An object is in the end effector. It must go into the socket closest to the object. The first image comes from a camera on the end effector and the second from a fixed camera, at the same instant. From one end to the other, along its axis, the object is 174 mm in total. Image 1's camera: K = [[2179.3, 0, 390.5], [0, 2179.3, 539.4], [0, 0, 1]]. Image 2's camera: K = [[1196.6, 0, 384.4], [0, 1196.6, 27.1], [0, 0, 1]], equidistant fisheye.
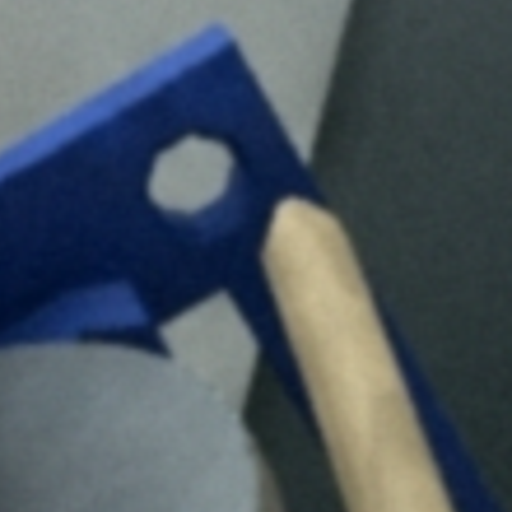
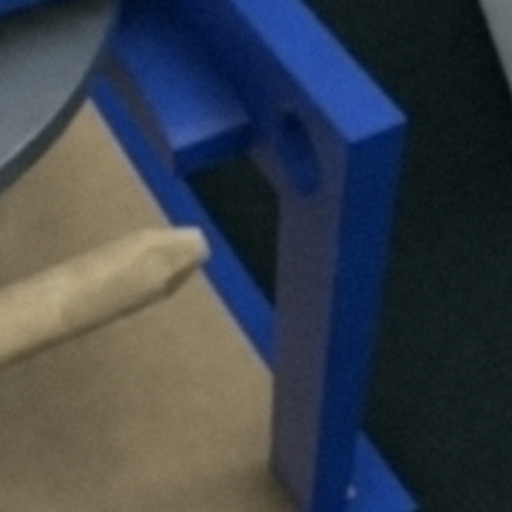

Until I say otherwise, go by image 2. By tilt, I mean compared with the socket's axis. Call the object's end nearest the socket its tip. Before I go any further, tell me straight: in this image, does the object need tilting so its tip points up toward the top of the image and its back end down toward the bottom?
No
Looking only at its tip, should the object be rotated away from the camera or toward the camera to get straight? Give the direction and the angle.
Away from the camera, 17°
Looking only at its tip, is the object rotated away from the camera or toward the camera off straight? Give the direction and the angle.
Toward the camera, 17°
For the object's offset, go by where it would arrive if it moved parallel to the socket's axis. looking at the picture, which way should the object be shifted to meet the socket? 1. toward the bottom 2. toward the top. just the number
2
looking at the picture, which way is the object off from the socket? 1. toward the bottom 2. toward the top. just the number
1
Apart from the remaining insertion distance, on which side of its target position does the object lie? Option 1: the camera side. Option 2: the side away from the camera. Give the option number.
1
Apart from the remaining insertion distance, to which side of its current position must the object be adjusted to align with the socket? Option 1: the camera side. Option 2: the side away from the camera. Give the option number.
2
